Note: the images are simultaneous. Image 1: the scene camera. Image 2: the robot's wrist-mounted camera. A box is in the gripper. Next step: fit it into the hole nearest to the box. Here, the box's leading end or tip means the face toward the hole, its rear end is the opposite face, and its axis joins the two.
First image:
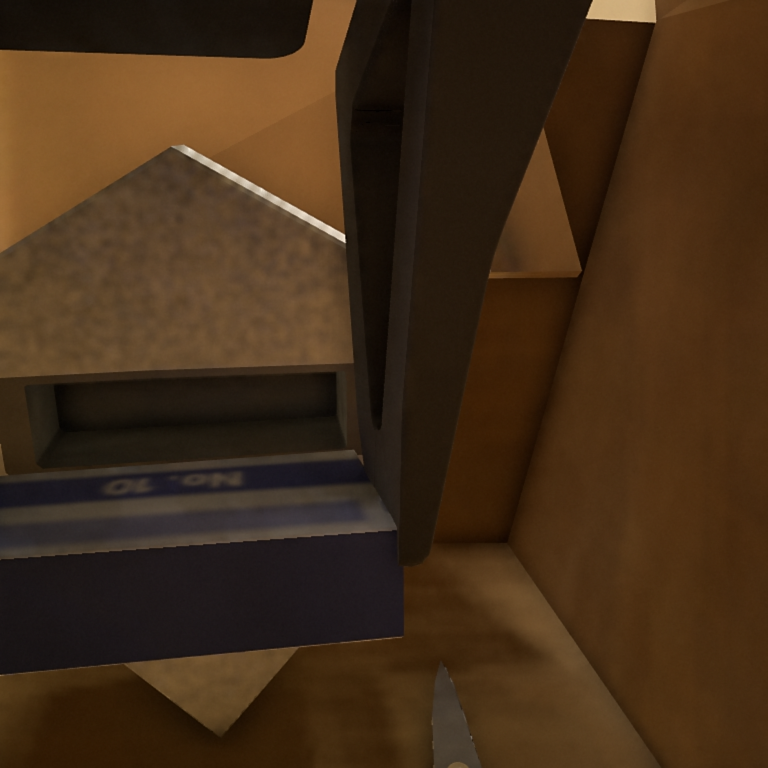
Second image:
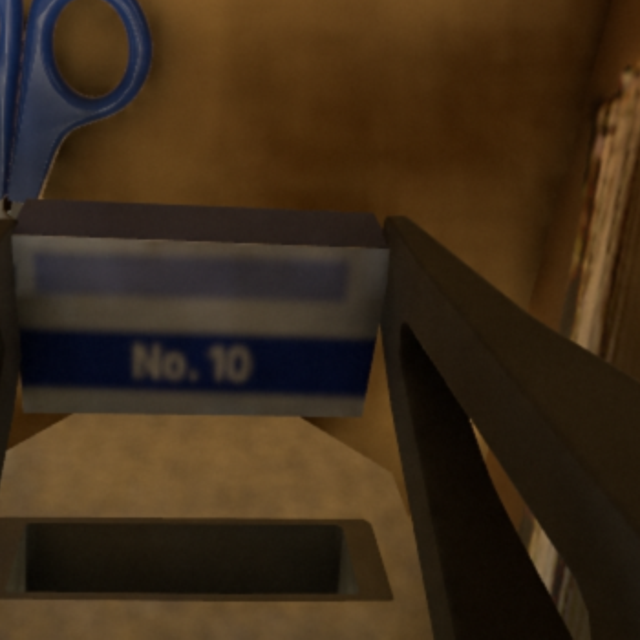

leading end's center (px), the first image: (178,506)
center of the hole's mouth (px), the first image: (193,418)
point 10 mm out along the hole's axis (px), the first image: (189,440)
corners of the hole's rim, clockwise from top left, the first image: (23,384), (346,368), (347,448), (36,469)
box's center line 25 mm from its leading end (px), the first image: (154,597)
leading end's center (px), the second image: (195,389)
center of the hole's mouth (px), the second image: (185,556)
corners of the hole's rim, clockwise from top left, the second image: (24,522), (342,524), (359,594), (3,594)
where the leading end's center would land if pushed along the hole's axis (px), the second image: (188,542)
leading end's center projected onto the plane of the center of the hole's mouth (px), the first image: (191,435)

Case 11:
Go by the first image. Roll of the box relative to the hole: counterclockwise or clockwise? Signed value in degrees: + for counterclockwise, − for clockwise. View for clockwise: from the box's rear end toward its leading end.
0

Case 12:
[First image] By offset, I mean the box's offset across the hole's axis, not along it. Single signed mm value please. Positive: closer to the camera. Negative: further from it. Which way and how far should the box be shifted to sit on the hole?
3.2

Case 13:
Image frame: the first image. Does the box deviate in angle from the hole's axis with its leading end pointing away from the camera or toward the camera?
away

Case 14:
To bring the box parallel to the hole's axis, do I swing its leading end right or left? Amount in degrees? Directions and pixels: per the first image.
left, 1°
